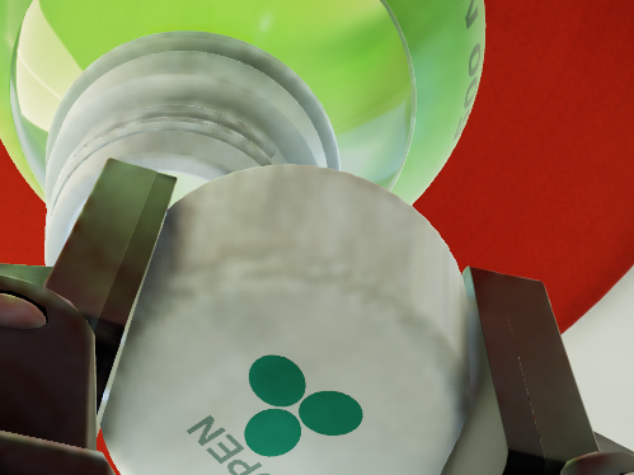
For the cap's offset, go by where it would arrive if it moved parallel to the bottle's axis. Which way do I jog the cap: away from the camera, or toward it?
away
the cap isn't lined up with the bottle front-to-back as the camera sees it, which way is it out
forward, toward the camera
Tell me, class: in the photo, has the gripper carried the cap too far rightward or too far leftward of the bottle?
It has carried it too far rightward.
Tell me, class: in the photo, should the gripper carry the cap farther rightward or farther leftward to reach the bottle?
It should carry it farther leftward.
